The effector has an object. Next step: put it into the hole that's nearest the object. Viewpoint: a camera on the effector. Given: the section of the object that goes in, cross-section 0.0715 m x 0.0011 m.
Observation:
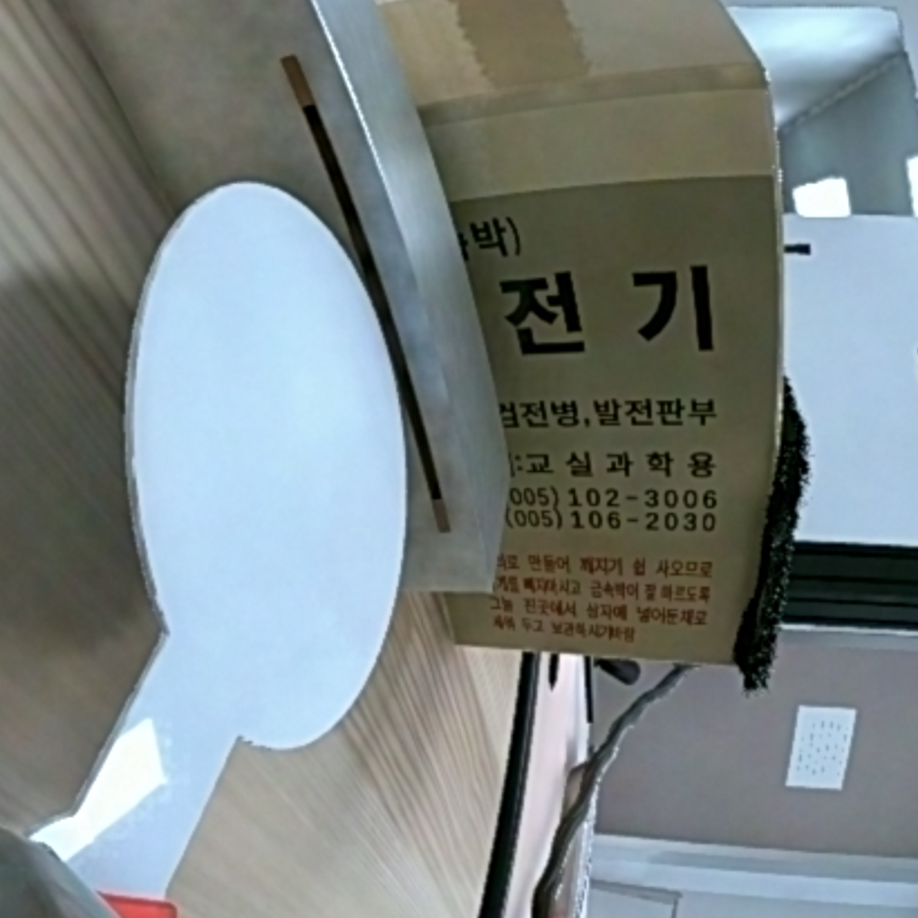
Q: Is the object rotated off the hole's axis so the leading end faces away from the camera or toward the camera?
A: toward

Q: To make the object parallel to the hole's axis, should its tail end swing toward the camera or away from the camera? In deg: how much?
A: toward, 6 degrees

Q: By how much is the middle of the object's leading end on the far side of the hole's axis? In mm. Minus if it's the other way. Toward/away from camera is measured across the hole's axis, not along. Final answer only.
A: -1.8

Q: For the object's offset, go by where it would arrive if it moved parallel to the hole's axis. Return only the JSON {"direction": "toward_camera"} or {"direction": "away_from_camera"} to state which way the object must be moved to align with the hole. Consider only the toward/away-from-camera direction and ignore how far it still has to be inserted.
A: {"direction": "away_from_camera"}

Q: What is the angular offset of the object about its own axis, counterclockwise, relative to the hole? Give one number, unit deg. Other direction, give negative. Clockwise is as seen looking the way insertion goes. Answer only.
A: +1

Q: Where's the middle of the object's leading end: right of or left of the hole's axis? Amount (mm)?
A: left, 2.6 mm

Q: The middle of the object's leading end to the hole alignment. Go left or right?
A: right
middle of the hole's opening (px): (386, 320)
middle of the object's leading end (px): (371, 312)
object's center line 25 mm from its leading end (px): (329, 411)
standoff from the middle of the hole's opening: 2.7 mm
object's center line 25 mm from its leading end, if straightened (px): (336, 397)
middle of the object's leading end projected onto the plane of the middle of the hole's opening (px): (375, 305)
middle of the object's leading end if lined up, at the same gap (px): (383, 328)
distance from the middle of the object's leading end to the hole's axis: 3.1 mm
